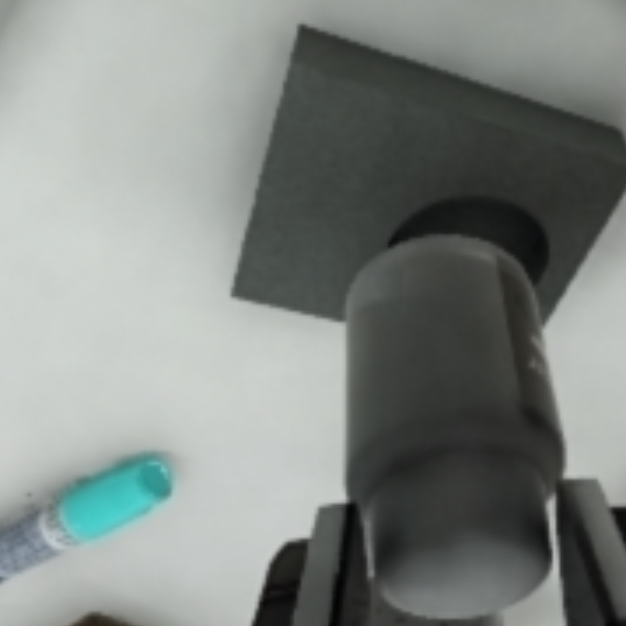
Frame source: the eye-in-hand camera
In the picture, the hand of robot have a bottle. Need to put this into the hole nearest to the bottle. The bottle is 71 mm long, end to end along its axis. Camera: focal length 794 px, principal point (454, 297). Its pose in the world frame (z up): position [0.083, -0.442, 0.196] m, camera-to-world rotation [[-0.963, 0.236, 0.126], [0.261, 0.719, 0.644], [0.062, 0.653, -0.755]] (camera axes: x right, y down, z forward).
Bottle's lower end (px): (439, 301)
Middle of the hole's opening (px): (466, 261)
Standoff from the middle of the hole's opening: 27.8 mm
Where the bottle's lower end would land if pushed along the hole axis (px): (434, 232)
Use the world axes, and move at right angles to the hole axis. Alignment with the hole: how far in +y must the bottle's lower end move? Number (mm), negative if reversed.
12.1
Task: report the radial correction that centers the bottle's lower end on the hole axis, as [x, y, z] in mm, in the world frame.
[-5.7, 12.1, 0.0]
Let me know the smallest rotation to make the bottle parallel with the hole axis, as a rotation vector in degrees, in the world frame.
[0, 1, 0]
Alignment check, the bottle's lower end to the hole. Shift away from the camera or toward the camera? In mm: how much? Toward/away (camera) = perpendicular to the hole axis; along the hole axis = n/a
Away, 10.8 mm
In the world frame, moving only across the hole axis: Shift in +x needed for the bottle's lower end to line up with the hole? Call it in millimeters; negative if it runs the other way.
-5.7
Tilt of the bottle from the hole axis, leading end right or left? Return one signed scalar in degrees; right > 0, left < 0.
-1
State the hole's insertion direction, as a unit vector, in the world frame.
[0.00, 0.00, -1.00]
